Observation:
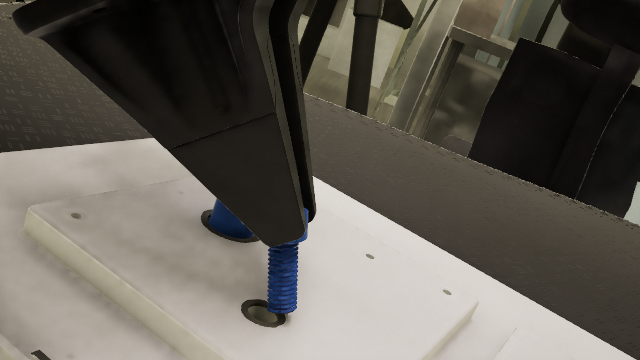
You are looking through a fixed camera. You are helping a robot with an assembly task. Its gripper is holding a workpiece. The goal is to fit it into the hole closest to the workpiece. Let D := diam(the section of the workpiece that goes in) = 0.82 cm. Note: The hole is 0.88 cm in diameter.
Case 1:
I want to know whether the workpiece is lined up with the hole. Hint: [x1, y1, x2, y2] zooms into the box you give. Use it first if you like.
[210, 220, 340, 350]
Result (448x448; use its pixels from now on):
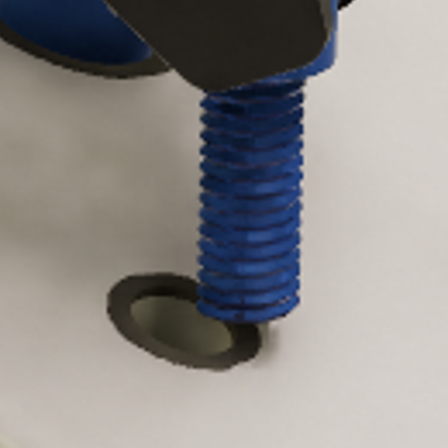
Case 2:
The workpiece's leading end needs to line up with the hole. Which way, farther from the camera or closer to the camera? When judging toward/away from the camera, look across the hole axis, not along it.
closer
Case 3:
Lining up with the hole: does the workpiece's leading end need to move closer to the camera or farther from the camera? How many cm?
closer, 0.11 cm
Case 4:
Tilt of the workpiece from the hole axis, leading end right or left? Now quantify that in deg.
right, 19°
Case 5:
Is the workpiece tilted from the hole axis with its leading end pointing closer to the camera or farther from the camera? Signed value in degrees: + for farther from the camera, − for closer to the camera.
-9
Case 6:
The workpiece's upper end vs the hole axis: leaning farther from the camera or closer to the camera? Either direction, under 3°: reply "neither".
farther
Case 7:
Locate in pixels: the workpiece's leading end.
x=247, y=306
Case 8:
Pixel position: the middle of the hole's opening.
x=183, y=319
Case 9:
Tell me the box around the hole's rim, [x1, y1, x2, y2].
[130, 286, 236, 354]
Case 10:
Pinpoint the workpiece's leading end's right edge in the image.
x=300, y=309
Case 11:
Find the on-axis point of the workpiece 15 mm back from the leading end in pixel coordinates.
x=252, y=124
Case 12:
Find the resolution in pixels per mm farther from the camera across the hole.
6.7
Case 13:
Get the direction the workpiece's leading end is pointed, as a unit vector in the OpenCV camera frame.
[-0.03, 0.99, 0.16]
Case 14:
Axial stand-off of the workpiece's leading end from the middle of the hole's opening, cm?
0.26 cm
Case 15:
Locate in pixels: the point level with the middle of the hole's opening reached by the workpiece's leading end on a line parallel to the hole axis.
x=237, y=333
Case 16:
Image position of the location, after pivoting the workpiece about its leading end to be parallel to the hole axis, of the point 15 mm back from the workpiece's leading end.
x=310, y=148
